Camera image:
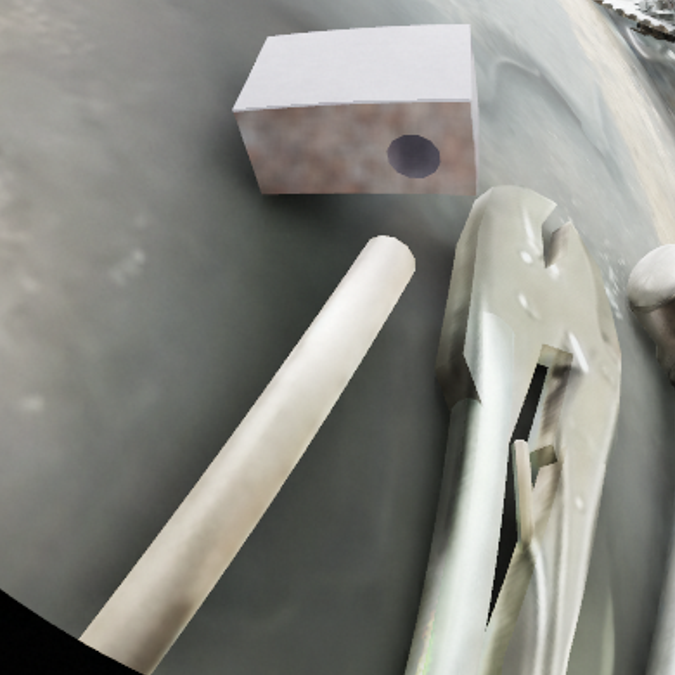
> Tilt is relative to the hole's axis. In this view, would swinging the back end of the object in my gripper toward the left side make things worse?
Yes
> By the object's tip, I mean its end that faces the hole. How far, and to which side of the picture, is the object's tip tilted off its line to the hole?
14.8° to the right
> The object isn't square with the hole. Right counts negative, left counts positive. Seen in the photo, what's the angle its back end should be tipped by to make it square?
-14.8°
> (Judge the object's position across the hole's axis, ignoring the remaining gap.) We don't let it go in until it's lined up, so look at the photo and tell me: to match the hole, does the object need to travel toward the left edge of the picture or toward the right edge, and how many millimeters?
Toward the right edge, 1 mm
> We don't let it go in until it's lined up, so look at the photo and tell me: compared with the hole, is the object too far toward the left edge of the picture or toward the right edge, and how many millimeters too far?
Toward the left edge, 1 mm
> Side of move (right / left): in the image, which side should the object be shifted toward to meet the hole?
Right
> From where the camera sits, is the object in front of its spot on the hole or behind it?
behind
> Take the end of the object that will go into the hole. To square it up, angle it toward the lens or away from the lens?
Toward the lens
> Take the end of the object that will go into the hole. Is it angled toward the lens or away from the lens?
Away from the lens
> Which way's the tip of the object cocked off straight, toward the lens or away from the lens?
Away
